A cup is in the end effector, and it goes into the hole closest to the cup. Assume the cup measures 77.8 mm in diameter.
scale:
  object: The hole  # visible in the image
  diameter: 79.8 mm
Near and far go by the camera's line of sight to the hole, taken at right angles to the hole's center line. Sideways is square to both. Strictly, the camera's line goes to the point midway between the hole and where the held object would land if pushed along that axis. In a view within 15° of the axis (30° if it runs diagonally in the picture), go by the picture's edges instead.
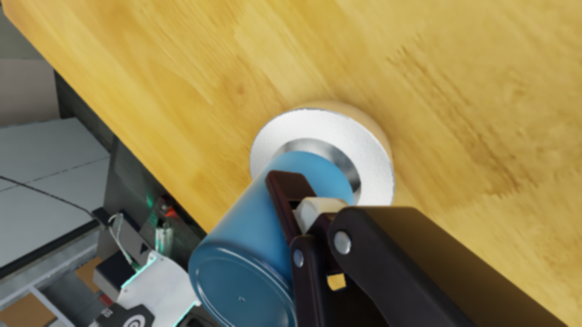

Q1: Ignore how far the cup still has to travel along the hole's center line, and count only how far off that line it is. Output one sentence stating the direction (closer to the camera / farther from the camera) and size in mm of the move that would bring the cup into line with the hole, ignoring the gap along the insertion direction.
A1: Move it 5.6 mm closer to the camera.

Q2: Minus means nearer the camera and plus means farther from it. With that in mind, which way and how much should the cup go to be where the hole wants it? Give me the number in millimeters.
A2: -5.6 mm

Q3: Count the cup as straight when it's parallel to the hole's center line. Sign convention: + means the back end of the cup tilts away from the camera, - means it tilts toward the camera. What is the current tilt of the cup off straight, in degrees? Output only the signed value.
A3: -6.3
